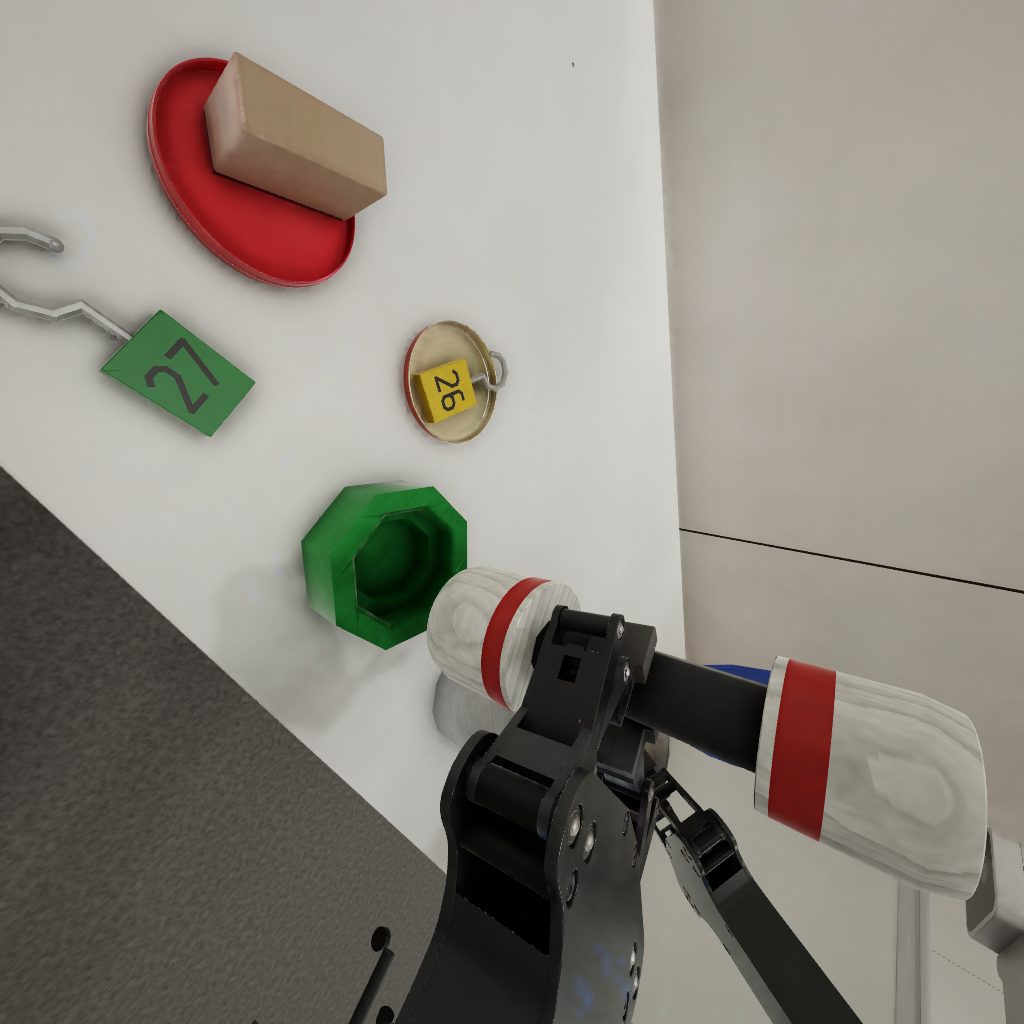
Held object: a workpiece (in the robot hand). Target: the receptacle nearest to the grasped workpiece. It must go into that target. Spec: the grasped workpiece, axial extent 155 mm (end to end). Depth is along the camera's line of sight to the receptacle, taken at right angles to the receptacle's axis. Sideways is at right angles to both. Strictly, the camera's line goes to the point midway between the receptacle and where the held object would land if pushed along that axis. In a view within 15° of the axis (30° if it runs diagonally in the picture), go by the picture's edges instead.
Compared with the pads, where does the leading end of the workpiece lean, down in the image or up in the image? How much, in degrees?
0°

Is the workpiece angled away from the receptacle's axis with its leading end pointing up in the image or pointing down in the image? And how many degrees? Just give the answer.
Down, 4°

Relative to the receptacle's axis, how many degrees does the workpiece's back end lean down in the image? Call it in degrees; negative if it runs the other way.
-4

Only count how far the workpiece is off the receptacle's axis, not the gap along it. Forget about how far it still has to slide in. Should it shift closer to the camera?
Yes

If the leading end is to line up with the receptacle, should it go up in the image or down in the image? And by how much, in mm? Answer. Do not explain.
Up, 11 mm

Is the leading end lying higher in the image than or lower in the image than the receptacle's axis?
Lower

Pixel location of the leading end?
(467, 618)

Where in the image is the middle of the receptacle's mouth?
(410, 566)

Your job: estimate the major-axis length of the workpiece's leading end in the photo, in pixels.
110 px

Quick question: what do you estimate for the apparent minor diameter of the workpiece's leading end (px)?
71 px

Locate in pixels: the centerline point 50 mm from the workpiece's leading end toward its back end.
(557, 651)

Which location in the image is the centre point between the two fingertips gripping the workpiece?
(633, 662)

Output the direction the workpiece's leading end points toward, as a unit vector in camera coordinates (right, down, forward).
[-0.77, -0.09, 0.63]

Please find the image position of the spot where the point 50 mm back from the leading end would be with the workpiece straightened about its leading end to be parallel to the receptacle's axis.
(556, 661)

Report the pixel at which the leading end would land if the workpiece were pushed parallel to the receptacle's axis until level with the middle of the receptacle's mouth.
(427, 599)
